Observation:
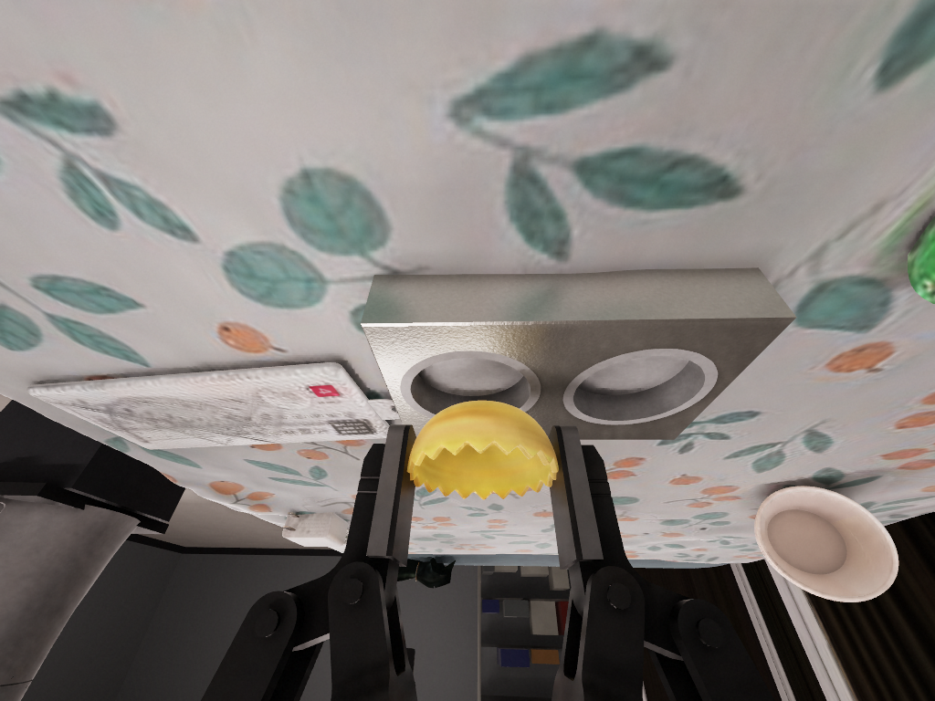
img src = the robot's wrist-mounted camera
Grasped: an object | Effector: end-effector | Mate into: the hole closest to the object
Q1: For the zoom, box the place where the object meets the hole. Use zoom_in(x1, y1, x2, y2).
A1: zoom_in(340, 250, 600, 510)
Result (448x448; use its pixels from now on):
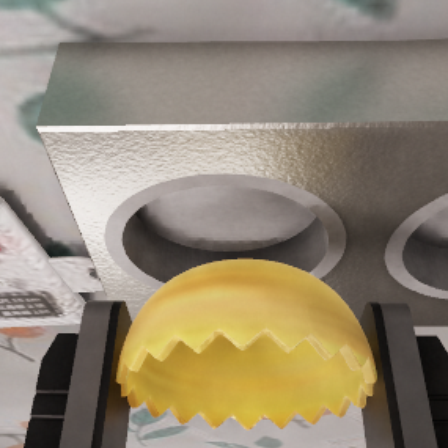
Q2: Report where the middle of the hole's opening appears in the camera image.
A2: (224, 247)
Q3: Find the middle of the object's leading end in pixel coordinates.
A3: (244, 287)
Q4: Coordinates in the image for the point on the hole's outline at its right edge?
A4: (327, 248)
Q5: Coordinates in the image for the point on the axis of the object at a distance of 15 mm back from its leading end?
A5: (245, 360)
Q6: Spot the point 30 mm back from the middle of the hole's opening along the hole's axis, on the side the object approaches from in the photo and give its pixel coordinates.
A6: (222, 377)
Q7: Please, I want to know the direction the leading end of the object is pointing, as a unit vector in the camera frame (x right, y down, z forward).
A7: [0.02, -0.79, 0.61]
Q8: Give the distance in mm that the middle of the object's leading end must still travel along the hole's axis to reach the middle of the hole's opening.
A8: 14.9 mm
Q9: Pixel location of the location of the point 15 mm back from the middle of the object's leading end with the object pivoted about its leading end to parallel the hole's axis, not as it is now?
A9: (245, 360)
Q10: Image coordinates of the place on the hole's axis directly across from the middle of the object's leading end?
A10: (223, 307)
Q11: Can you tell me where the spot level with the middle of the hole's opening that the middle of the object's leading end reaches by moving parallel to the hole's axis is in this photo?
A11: (244, 226)
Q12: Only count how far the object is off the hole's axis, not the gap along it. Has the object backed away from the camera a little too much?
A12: No
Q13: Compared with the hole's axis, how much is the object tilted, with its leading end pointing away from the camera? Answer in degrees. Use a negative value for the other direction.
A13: -1
